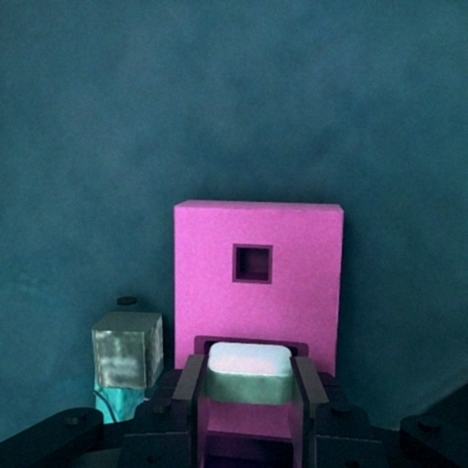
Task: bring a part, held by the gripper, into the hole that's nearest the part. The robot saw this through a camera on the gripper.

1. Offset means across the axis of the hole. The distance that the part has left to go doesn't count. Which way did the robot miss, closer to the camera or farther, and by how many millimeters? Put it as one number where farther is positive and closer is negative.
-4.4 mm
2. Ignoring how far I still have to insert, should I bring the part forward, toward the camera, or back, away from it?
I should bring it back.
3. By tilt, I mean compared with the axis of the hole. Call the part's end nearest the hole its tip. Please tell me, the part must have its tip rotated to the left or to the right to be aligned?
To the right.
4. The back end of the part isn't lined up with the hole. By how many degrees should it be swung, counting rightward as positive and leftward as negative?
-5°
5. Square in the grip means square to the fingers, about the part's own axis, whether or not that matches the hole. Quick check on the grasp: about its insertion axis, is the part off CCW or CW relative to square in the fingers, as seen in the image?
CW
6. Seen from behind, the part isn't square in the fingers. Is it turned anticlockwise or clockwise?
clockwise
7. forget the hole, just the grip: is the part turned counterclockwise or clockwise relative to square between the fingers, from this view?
clockwise
